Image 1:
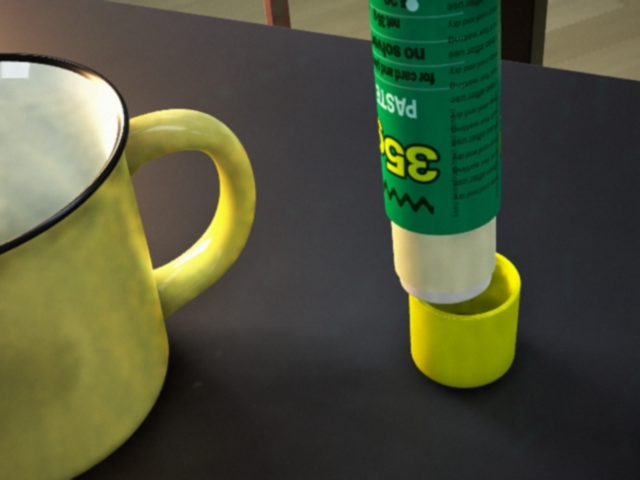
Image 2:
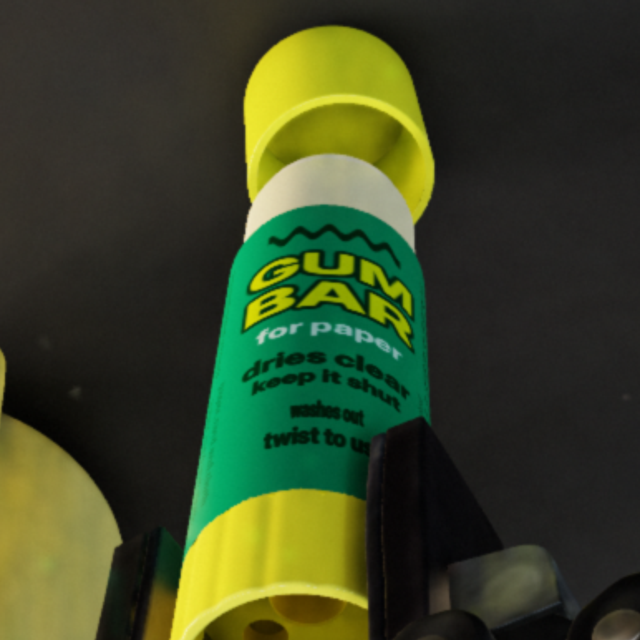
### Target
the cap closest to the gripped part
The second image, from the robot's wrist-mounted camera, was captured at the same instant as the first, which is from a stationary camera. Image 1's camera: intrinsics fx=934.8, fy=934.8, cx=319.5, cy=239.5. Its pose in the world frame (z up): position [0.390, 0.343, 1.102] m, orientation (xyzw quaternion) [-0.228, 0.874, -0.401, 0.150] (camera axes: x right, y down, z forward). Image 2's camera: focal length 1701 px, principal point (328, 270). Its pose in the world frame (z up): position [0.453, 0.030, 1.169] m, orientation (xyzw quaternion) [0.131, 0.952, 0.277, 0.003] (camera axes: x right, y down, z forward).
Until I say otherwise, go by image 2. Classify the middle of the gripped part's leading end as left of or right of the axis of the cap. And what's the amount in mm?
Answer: Left, 2.6 mm
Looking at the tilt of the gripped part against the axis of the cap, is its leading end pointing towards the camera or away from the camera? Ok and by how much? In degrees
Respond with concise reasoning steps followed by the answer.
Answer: If it were straight, the gripped part would be seen about 31° from end-on
It's seen about 27° from end-on
Its back end leans 31 - 27 = 4° towards the camera, so its leading end points away from the camera
Answer: Away, 4°
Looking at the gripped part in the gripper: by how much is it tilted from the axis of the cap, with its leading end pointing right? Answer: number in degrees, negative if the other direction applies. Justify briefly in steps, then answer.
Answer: Leading end at (330, 220)
50 mm back along its center line: (320, 387)
If it were straight, that would be at (355, 403)
The difference has a component of 32.0 px left
At about 7.25 px/mm, that's 32.0 / 7.25 = 4.4 mm
Its back end leans asin(4.4 / 50) = 5° that way, so its leading end points right
Answer: +5
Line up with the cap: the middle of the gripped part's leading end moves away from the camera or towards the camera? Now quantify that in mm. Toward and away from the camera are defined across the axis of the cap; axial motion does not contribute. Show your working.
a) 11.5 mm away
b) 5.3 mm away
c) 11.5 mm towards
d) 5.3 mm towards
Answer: Image 2: leading end at (330, 220), cap at (341, 179)
Image 1: leading end at (445, 277), cap at (464, 280)
Let g be the gap along the axis, d the offset away from image 2's camera, and s the offset to the right in image 2
s ≈ -2.6 mm
In image 2 it looks 6.4 mm out along the axis: 0.49 g + 0.87 d + 0.01 s = 6.4
In image 1 it looks 0.6 mm out along the axis: 0.74 g - 0.57 d - 0.35 s = 0.6
Solving: g = 3.7 mm, d = 5.3 mm
Answer: d
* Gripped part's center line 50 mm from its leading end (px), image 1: (438, 111)
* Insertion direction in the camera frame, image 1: [0.08, 0.77, 0.63]
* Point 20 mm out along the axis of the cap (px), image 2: (350, 242)
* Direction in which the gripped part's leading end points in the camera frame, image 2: [0.03, -0.48, 0.88]
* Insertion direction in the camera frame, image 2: [-0.07, -0.53, 0.85]
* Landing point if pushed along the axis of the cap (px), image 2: (329, 209)
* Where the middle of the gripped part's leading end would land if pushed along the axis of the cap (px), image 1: (445, 287)
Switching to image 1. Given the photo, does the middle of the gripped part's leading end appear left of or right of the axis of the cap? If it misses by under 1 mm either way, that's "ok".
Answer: Left
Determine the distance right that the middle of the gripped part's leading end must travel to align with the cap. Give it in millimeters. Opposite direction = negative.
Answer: +5.1
